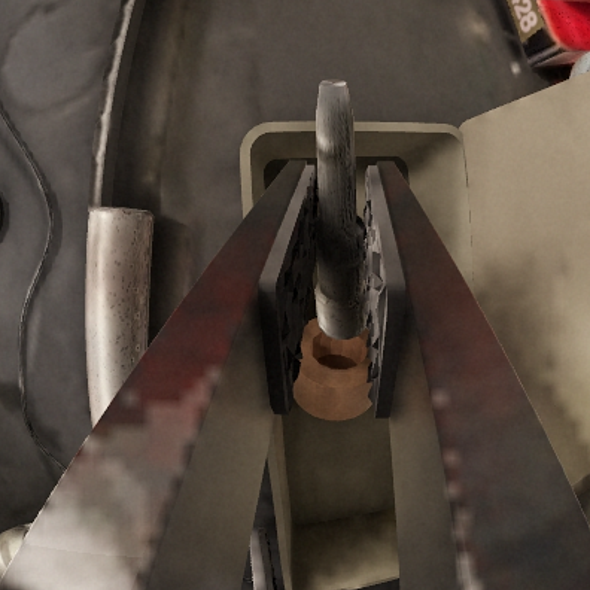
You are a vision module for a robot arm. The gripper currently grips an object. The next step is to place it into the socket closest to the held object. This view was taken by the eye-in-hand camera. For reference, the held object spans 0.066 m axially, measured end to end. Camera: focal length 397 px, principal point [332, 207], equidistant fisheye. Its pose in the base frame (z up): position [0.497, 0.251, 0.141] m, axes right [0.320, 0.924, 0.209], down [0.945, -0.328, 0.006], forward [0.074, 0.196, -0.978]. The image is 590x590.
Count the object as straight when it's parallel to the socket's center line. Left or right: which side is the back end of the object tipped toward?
Left

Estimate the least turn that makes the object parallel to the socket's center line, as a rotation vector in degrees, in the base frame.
[-5, -4, -6]

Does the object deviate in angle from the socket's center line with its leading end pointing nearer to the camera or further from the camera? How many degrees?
7° further

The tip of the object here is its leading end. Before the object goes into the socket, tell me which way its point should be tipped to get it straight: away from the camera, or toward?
Toward

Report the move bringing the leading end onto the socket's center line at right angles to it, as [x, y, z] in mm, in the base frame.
[-1.3, 1.3, -2.7]

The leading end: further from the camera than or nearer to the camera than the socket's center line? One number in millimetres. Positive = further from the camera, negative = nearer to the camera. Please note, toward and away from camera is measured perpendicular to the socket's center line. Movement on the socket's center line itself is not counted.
-3.3

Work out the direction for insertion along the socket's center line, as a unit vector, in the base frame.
[0.83, -0.24, -0.50]
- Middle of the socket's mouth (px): [338, 348]
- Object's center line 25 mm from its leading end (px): [340, 257]
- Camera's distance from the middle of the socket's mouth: 12.5 cm
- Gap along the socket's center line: 16.0 mm
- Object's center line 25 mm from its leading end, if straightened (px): [350, 249]
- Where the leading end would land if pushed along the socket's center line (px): [338, 356]
